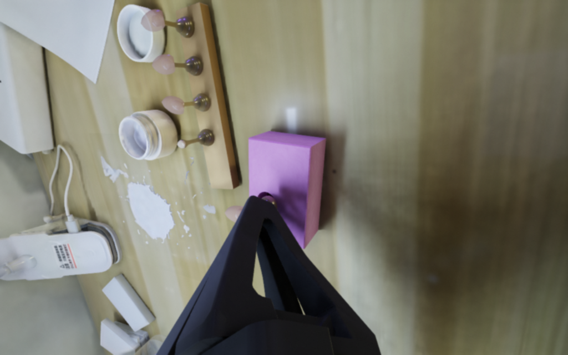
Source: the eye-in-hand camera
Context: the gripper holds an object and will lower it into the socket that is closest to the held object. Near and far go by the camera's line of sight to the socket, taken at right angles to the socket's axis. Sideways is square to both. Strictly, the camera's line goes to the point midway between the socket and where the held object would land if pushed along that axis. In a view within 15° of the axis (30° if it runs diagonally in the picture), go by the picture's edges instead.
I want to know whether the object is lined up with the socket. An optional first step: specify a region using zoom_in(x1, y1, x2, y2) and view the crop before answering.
zoom_in(210, 150, 310, 250)
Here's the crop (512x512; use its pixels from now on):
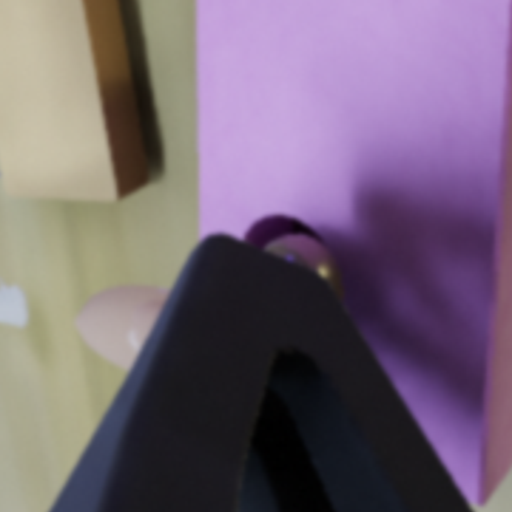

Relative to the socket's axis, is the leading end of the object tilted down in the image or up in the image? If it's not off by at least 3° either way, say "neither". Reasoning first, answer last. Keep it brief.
Leading end at (304, 284)
20 mm back along its center line: (175, 322)
If it were straight, that would be at (203, 364)
The difference has a component of 50.2 px up in the image
At about 10.36 px/mm, that's 50.2 / 10.36 = 4.8 mm
Its back end leans asin(4.8 / 20) = 14° that way, so its leading end points down in the image
Answer: Down

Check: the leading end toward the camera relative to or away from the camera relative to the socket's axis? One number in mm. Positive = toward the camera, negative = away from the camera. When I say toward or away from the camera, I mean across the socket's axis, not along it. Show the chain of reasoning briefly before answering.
Leading end at (304, 284), socket at (287, 264)
Gap along the axis ≈ 2.8 mm
Pushed straight in, it lands at (316, 274)
Its miss has a component of 17.1 px toward the camera
Scale that way ≈ 7.21 px/mm
Offset = 17.1 / 7.21 = 2.4 mm
Answer: 2.4

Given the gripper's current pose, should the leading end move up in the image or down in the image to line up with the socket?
Up
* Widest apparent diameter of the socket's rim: 106 px
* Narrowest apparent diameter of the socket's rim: 84 px
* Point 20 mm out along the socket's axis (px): (187, 340)
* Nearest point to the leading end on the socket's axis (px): (274, 274)
